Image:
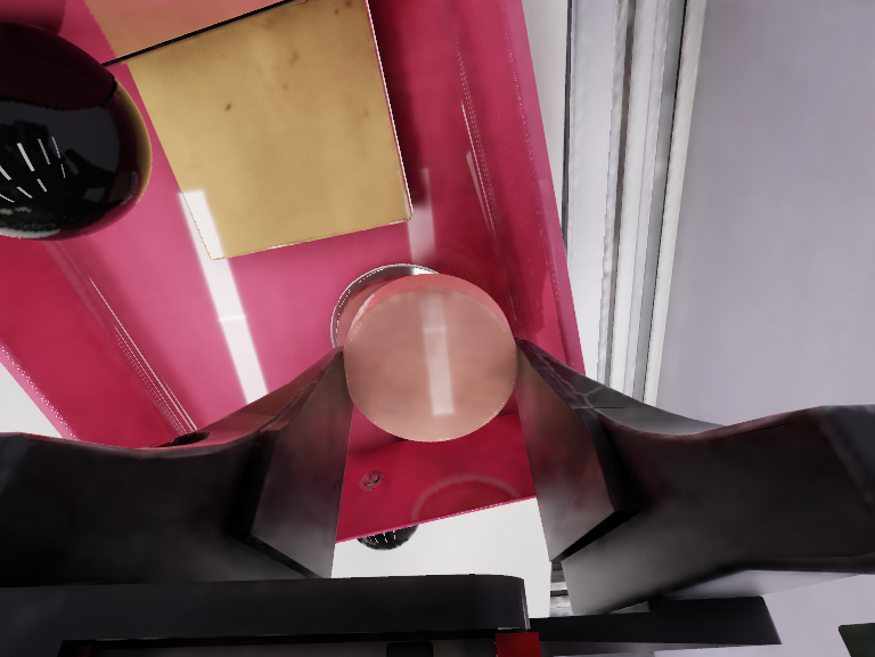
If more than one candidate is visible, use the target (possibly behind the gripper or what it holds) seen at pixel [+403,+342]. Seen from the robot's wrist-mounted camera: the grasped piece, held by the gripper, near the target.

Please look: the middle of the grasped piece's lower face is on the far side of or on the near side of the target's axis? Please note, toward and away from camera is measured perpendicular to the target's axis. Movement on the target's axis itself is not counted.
near side
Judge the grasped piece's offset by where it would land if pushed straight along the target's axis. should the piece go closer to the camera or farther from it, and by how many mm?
farther from the camera, 2.5 mm
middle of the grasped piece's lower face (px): [430, 352]
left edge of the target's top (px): [335, 339]
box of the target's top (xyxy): [337, 280, 468, 397]
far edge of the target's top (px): [401, 398]
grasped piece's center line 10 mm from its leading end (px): [430, 366]
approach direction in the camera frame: [-0.02, -0.42, 0.91]
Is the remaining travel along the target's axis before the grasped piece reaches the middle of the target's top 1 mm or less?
no
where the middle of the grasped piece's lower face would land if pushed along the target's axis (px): [430, 337]
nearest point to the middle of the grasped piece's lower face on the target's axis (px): [401, 357]
